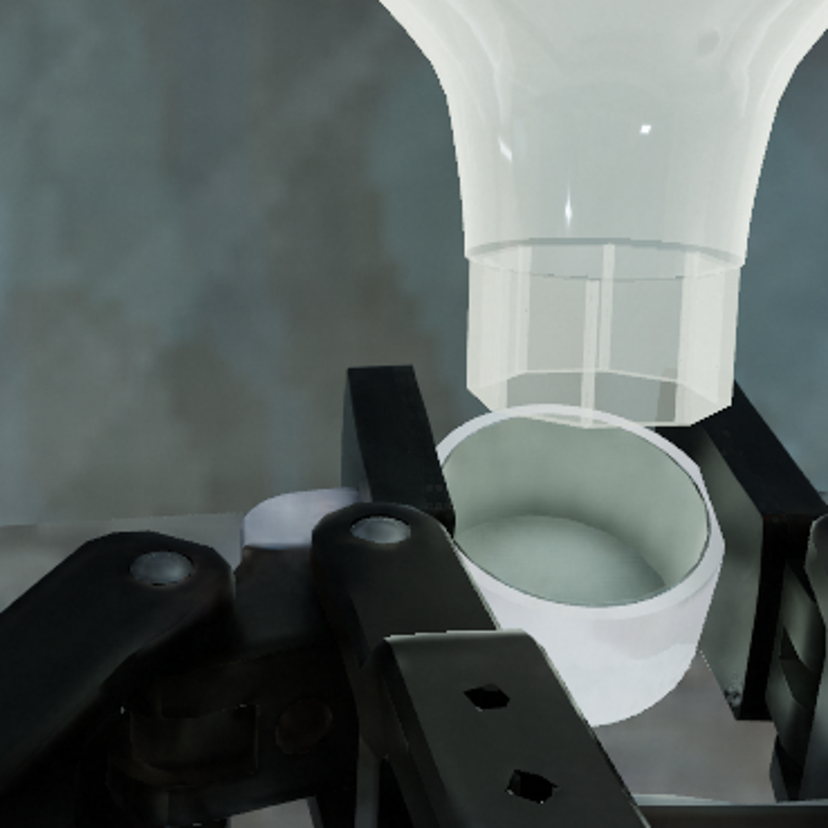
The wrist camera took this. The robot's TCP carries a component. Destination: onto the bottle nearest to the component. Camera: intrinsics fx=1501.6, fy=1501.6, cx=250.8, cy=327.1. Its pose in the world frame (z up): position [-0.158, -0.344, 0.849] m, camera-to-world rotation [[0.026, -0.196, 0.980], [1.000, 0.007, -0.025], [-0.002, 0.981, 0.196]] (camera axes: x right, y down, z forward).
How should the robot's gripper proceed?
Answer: Tilt the component's tail end 6 degrees right and 26 degrees toward the camera, pivoting on its leading end. Shift the component 1.9 mm right. Then slide it straight on.
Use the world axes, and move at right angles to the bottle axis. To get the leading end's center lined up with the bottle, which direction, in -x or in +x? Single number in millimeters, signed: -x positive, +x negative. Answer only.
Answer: +0.9
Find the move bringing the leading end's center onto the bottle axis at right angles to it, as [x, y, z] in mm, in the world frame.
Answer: [-0.9, 1.7, 0.0]
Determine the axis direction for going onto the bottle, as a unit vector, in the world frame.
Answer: [0.00, 0.00, -1.00]
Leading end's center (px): [571, 503]
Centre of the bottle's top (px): [595, 396]
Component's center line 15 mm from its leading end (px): [550, 605]
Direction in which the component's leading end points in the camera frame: [0.01, -0.79, -0.62]
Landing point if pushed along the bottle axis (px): [576, 393]
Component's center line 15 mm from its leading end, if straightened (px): [564, 644]
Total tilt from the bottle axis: 27 degrees
